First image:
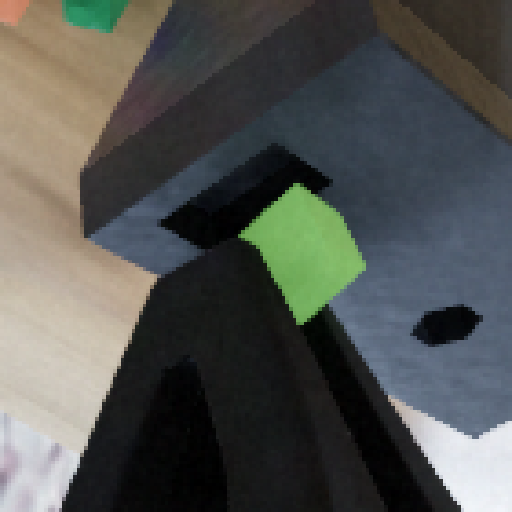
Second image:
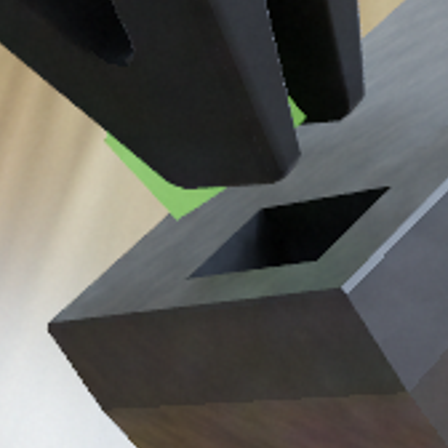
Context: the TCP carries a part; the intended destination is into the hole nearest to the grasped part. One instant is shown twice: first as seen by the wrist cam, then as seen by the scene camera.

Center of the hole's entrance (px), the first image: [244, 202]
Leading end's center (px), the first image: [268, 243]
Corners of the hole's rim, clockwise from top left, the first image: [156, 223], [275, 141], [334, 181], [217, 257]
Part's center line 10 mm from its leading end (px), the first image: [293, 301]
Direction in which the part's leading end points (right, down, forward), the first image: [-0.31, -0.63, 0.71]
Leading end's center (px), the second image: [242, 166]
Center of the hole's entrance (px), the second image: [287, 233]
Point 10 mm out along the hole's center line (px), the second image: [228, 140]
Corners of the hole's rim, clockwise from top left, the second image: [185, 279], [260, 208], [392, 185], [316, 261]
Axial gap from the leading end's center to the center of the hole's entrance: 7 mm
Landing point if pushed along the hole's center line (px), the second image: [282, 228]
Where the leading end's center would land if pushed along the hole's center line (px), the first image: [261, 198]

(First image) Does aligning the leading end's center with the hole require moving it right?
No

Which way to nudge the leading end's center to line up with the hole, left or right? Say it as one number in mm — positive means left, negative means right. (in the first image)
2

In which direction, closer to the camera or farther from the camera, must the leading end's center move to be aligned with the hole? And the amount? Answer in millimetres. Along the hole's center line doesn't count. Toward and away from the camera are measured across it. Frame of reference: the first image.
0 mm

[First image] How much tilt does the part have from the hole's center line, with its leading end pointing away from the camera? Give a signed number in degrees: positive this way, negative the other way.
10.3

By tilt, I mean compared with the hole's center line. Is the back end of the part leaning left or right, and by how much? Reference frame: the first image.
Right, 8.8°

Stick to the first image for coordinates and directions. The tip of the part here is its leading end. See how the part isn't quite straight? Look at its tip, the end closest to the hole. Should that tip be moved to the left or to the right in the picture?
Right

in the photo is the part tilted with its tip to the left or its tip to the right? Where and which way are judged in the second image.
right

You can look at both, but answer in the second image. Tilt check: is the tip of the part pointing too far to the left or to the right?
right
